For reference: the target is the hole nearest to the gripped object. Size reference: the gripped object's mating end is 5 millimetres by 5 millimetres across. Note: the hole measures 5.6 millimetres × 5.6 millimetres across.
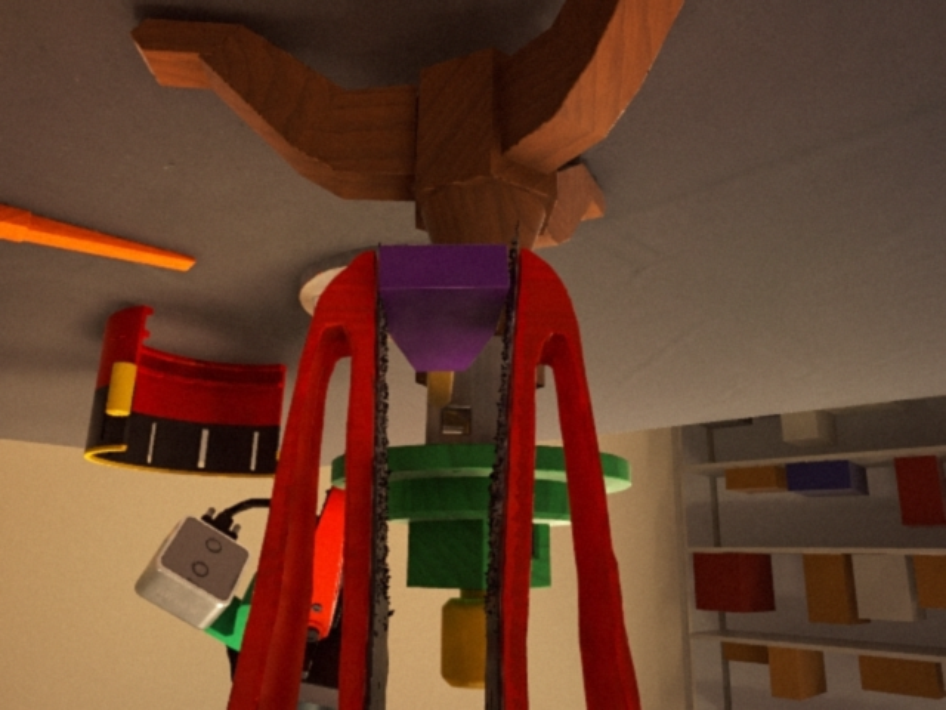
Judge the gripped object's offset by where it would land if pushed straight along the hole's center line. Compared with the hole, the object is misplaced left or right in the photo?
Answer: Left
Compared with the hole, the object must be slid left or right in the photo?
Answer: Right
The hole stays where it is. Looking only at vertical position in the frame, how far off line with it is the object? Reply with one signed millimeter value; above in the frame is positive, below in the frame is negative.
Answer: +5 mm
